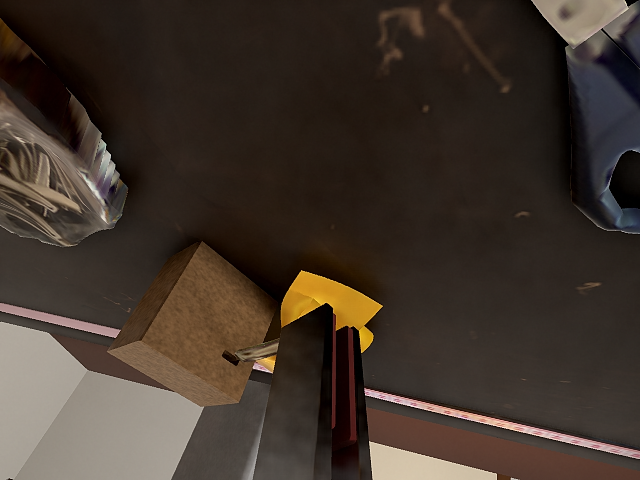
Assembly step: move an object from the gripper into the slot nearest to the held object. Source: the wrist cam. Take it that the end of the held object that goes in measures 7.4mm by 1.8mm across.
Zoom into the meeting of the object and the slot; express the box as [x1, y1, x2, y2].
[210, 320, 310, 420]
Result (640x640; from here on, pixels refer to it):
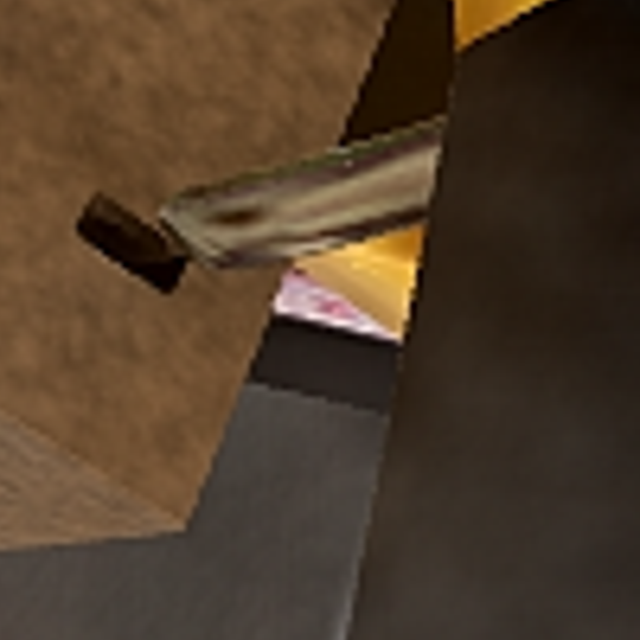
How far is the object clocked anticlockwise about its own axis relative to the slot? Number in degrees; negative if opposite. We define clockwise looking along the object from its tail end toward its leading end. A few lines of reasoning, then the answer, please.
Across its leading end, its midline runs from (150, 208) to (208, 268)
Matched to the slot, that would run from (146, 216) to (212, 261)
So it's rolled about 12° clockwise
Answer: -12
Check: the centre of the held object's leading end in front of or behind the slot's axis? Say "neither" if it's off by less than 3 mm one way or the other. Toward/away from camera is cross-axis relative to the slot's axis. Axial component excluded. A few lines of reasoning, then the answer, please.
Leading end at (179, 238), slot at (132, 244)
Gap along the axis ≈ 3.0 mm
Pushed straight in, it lands at (154, 244)
Its miss has a component of 20.8 px away from the viewer
Scale that way ≈ 12.27 px/mm
Offset = 20.8 / 12.27 = 1.7 mm
Answer: neither
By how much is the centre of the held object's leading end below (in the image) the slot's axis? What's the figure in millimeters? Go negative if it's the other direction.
0.3
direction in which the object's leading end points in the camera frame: [-0.72, 0.31, 0.61]
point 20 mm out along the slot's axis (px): (314, 204)
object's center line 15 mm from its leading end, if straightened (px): (316, 208)
